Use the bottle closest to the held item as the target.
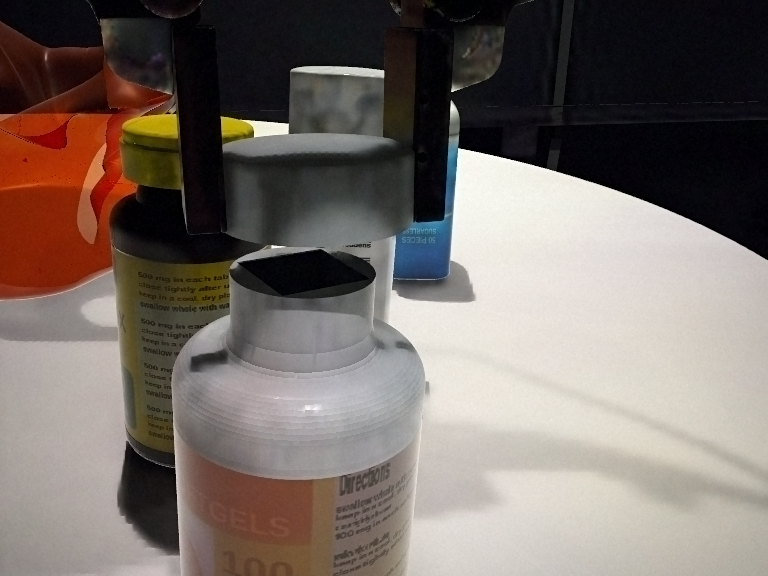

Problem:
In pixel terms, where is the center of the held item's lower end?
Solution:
(317, 219)
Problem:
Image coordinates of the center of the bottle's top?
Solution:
(303, 270)
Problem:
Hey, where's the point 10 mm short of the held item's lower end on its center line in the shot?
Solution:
(315, 170)
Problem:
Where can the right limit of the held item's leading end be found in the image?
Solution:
(412, 217)
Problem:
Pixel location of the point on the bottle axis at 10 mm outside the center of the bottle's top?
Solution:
(304, 225)
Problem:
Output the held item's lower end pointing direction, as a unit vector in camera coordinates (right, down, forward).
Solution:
[0.00, 0.94, 0.34]
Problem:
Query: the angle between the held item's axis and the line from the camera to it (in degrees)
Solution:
75.2°
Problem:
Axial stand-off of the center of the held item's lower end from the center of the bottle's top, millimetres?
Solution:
12.1 mm
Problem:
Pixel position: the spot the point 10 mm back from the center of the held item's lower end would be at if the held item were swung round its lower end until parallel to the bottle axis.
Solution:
(318, 170)
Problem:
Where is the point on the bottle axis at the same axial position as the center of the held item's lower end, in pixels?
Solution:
(304, 215)
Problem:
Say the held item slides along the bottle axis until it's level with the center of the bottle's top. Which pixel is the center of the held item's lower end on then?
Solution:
(315, 274)
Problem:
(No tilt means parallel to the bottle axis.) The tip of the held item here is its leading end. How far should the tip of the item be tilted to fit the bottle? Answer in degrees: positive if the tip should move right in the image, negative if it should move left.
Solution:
-3.1°
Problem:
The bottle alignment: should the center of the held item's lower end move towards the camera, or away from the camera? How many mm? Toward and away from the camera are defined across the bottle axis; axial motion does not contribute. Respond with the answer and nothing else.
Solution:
away, 2.4 mm
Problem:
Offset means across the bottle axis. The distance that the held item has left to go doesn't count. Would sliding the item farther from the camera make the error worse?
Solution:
No
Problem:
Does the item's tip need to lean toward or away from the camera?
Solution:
It needs to lean away from the camera.
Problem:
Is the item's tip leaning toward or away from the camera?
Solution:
It's leaning toward the camera.
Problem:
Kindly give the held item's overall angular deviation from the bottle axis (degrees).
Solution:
3.6°
